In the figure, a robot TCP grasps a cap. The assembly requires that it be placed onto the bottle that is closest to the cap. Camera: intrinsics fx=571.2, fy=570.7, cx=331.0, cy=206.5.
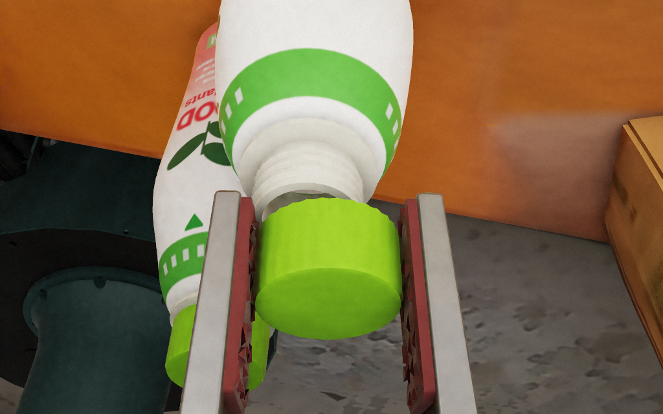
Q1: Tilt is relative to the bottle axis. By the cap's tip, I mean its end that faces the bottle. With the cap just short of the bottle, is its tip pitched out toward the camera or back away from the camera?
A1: Out toward the camera
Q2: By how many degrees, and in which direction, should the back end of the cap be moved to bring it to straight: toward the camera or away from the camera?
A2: 5°, toward the camera
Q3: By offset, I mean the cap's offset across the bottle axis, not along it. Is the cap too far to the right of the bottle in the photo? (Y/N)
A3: Y
